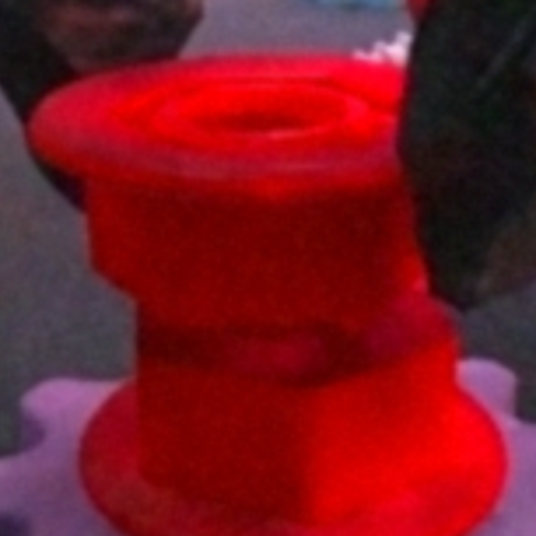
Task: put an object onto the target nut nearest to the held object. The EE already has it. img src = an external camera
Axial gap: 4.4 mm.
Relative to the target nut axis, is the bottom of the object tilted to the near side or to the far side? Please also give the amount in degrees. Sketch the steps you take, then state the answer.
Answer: If it were straight, the object would be seen about 68° from end-on
It's seen about 68° from end-on
Its rear end leans 68 - 68 = 0°
Answer: 0°
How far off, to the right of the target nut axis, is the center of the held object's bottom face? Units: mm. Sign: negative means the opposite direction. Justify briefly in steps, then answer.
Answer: Bottom at (263, 260), target nut at (290, 306)
Gap along the axis ≈ 4.4 mm
Pushed straight on, it lands at (264, 313)
Its miss has a component of 26.1 px left
Scale that way ≈ 12.67 px/mm
Offset = 26.1 / 12.67 = 2.1 mm
Answer: -2.1
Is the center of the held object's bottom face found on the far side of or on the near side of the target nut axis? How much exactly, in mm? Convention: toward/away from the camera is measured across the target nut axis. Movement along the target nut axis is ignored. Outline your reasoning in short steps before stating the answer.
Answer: Bottom at (263, 260), target nut at (290, 306)
Gap along the axis ≈ 4.4 mm
Pushed straight on, it lands at (264, 313)
Its miss has a component of 6.4 px to the near side
Scale that way ≈ 5.3 px/mm
Offset = 6.4 / 5.3 = 1.2 mm
Answer: 1.2 mm to the near side
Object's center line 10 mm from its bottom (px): (262, 137)
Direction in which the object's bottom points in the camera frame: [0.02, 0.97, 0.25]
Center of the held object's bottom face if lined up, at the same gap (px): (290, 254)
